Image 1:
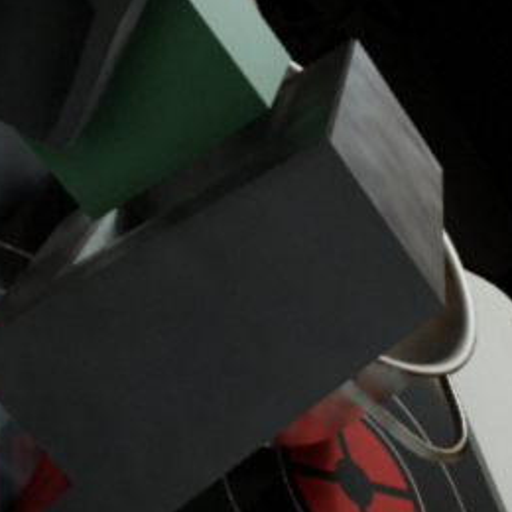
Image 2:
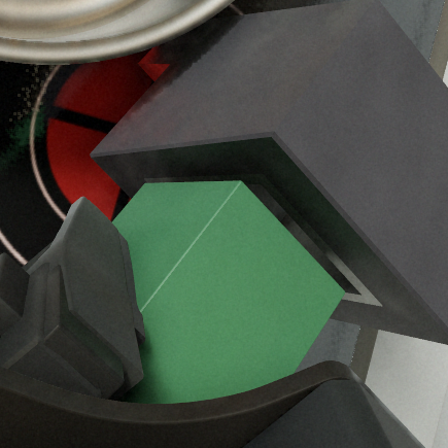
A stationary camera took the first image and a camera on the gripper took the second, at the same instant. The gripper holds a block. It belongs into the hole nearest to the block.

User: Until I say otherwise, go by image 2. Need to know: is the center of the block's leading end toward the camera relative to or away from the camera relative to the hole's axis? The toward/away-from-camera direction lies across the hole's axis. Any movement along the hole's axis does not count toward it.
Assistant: Toward
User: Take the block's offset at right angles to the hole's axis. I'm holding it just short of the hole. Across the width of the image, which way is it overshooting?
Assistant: To the left.
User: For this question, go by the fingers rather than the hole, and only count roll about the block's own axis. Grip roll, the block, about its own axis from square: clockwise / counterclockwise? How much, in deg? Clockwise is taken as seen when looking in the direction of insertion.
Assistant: Counterclockwise, 2°
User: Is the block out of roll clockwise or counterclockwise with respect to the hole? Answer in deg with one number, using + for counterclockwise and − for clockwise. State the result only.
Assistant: 1
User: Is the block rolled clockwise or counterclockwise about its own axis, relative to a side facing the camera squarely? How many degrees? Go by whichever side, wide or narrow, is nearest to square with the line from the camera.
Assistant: Clockwise, 25°
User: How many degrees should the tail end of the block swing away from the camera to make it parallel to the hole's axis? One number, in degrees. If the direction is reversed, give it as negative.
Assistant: -1
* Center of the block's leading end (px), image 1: (196, 138)
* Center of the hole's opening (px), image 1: (180, 177)
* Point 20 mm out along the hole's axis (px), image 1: (106, 80)
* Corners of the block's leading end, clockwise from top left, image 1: (137, 160), (292, 58), (270, 109), (93, 223)
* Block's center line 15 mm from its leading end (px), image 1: (141, 66)
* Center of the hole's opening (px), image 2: (250, 235)
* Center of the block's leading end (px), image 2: (236, 232)
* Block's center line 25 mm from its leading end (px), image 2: (147, 350)
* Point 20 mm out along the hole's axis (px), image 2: (186, 324)
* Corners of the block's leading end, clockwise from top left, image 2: (144, 182), (241, 179), (346, 292), (232, 271)
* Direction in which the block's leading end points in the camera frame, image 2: [0.60, -0.68, 0.42]
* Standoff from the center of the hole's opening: 3 mm
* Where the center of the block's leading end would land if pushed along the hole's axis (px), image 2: (246, 218)
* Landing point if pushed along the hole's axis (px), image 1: (207, 153)
